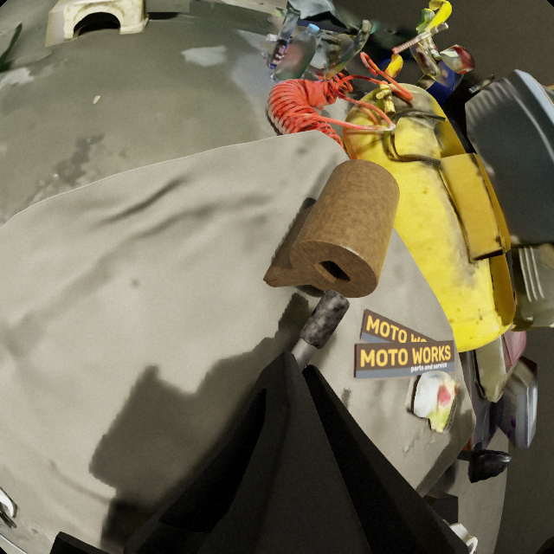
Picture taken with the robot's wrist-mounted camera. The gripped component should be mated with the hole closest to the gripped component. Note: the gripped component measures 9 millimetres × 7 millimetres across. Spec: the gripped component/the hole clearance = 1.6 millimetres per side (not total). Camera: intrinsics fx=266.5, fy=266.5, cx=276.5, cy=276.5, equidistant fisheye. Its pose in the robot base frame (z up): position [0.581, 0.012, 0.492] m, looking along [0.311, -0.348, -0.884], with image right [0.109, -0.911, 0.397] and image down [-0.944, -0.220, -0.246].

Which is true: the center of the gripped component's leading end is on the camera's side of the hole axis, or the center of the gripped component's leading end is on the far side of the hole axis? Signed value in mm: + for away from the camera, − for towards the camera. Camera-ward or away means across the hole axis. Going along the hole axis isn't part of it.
+2.3

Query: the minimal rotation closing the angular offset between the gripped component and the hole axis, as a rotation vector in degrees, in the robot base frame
[8, 21, 0]

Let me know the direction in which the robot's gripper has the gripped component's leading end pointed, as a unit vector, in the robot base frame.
[0.86, -0.33, 0.38]

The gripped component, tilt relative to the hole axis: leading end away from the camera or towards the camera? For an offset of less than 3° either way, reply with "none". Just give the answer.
Towards

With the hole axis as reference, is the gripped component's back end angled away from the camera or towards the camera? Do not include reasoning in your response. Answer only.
Away
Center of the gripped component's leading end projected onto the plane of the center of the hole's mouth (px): [345, 281]
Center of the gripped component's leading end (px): [340, 295]

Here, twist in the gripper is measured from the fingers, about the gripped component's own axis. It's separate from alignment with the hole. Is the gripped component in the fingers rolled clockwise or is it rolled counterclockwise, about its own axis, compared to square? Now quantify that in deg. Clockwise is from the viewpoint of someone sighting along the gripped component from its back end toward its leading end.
Clockwise, 14°
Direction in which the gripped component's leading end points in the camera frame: [0.55, -0.84, 0.05]

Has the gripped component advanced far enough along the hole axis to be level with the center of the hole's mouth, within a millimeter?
No
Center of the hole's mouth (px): [332, 272]

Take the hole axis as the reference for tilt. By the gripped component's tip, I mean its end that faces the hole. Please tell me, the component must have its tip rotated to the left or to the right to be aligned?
To the left.

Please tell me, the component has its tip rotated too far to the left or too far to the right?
Too far to the right.
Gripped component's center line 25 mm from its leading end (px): [300, 355]

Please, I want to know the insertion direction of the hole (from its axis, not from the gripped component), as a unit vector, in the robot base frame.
[0.93, -0.36, 0.00]

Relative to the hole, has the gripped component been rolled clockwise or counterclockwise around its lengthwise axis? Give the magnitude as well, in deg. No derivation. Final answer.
Clockwise, 2°
